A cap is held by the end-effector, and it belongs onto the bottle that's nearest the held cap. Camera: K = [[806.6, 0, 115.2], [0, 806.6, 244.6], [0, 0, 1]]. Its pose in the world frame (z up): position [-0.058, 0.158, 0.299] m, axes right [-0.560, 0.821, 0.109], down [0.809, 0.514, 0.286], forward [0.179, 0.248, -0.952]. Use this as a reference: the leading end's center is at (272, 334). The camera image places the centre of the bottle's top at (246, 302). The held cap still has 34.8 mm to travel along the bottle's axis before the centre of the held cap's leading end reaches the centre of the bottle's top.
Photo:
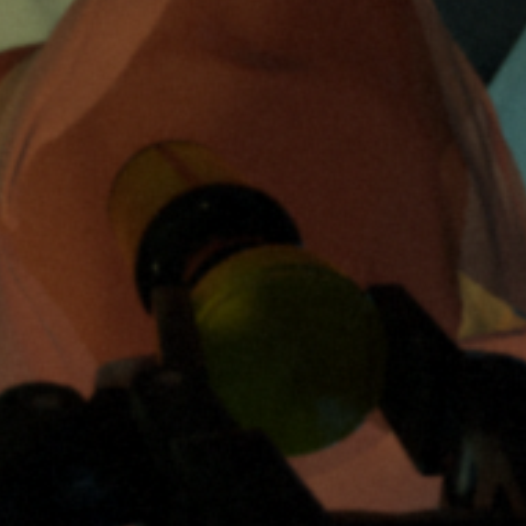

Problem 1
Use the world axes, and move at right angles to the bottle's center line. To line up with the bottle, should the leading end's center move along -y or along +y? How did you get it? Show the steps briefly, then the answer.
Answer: Move right ≈ 3.9 mm, along [-0.56, 0.83, 0.00]
Move down in the image ≈ 6.1 mm, along [0.83, 0.56, 0.00]
y: 3.9 × 0.83 + 6.1 × 0.56 = 6.7 mm
Final answer: +y
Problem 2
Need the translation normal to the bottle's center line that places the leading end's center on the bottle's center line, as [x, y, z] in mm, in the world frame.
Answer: [2.8, 6.7, 0.0]
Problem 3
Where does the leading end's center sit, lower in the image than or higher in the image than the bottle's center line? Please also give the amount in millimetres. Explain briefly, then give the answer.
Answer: Leading end at (272, 334), bottle at (246, 302)
Gap along the axis ≈ 34.8 mm
Pushed straight on, it lands at (232, 280)
Its miss has a component of 22.6 px up in the image
Scale that way ≈ 3.73 px/mm
Offset = 22.6 / 3.73 = 6.1 mm
Final answer: higher, 6.1 mm
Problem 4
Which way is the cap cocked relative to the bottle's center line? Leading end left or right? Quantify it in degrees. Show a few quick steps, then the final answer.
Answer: Leading end at (272, 334)
10 mm back along its center line: (282, 356)
If it were straight, that would be at (287, 354)
The difference has a component of 4.3 px left
At about 4.9 px/mm, that's 4.3 / 4.9 = 0.9 mm
Its tail end leans asin(0.9 / 10) = 5° that way, so its leading end points right
Final answer: right, 5°
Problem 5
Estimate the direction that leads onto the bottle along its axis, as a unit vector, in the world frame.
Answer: [0.00, 0.00, -1.00]
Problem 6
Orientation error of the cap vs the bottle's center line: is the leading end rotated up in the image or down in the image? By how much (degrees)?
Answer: up, 2°
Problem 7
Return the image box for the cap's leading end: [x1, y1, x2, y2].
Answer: [178, 245, 366, 417]
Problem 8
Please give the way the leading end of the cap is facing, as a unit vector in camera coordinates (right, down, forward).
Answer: [-0.02, -0.33, 0.95]
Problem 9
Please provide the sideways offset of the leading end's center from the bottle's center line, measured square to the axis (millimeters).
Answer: 7.2 mm
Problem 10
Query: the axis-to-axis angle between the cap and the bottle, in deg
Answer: 6°
